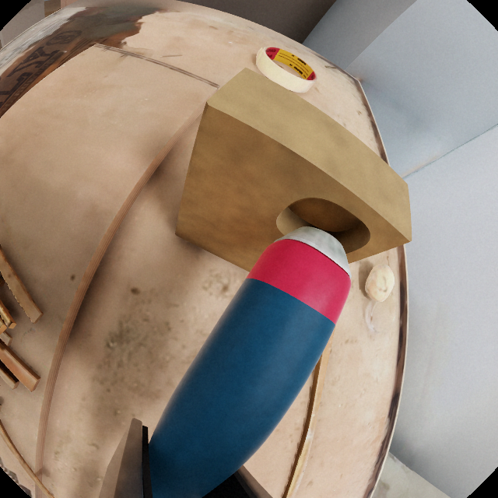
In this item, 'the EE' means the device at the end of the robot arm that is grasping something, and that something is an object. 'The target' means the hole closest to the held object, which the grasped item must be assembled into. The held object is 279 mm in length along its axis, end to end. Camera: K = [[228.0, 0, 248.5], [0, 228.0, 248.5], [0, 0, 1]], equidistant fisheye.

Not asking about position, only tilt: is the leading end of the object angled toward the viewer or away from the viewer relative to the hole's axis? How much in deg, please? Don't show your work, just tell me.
toward, 6 degrees
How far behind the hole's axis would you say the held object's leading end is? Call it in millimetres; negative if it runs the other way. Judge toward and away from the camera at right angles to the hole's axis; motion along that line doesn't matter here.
-4.0
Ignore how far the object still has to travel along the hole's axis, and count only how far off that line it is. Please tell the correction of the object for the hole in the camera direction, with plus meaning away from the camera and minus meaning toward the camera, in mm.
+4.0 mm
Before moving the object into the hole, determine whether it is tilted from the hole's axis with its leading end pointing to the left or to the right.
right
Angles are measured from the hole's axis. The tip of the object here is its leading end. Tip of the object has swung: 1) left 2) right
2
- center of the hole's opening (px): (322, 231)
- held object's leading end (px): (321, 240)
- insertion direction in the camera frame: [0.34, -0.85, 0.40]
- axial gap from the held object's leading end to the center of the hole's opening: 6.3 mm
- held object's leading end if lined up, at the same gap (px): (318, 245)
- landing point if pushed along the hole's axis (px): (324, 225)
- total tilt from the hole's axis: 13 degrees
